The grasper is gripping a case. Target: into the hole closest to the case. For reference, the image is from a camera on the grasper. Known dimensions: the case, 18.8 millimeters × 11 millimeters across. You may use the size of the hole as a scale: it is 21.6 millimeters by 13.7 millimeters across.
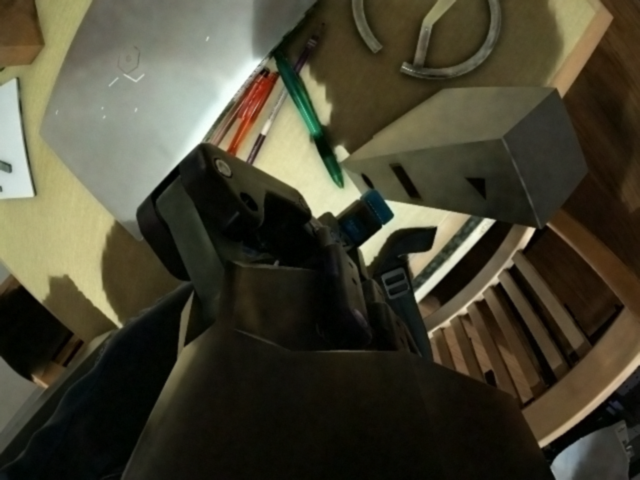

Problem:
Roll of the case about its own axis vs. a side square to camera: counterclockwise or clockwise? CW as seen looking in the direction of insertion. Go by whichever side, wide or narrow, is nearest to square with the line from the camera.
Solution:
clockwise
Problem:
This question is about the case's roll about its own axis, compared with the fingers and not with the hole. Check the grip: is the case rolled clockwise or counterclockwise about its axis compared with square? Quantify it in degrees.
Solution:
counterclockwise, 1°
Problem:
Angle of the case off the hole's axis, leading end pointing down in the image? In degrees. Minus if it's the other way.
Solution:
-1
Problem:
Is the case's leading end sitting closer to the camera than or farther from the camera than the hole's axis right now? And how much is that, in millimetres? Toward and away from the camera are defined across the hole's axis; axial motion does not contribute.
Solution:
0 mm
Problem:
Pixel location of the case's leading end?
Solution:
(383, 201)
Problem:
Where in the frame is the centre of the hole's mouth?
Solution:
(406, 182)
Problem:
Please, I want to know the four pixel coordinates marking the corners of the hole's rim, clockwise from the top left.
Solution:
(390, 166), (401, 165), (421, 198), (410, 197)
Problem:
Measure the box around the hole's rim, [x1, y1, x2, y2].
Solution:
[390, 165, 421, 198]
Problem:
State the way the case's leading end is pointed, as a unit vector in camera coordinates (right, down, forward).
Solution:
[0.77, -0.64, 0.04]
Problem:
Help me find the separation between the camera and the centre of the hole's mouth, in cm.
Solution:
18.1 cm
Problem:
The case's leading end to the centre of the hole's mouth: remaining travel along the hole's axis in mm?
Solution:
18 mm
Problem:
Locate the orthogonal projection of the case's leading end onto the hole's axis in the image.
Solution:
(382, 201)
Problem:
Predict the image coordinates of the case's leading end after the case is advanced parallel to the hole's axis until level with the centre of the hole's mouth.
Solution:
(406, 183)
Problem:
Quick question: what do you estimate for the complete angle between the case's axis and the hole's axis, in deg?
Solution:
1°
